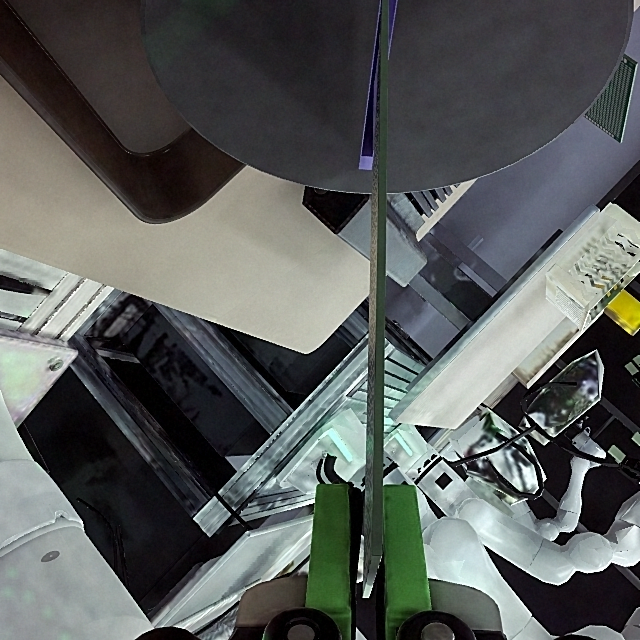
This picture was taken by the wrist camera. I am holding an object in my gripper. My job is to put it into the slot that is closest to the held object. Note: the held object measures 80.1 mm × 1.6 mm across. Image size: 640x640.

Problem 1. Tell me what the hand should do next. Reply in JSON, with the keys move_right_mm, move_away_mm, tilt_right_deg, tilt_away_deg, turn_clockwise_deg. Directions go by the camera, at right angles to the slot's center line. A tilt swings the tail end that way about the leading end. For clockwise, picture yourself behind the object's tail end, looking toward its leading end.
{"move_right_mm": 0.1, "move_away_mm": -3.1, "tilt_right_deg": 0, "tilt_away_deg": 2, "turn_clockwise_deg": 4}
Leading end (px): (378,107)
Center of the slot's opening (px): (379,64)
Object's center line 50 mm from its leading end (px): (375,271)
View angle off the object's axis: 49°
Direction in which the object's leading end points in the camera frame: [0.05, -0.91, 0.42]
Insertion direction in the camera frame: [0.04, -0.92, 0.40]
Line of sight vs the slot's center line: 47°
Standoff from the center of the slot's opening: 12 mm
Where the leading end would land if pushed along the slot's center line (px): (379,72)
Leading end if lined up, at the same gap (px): (379,99)
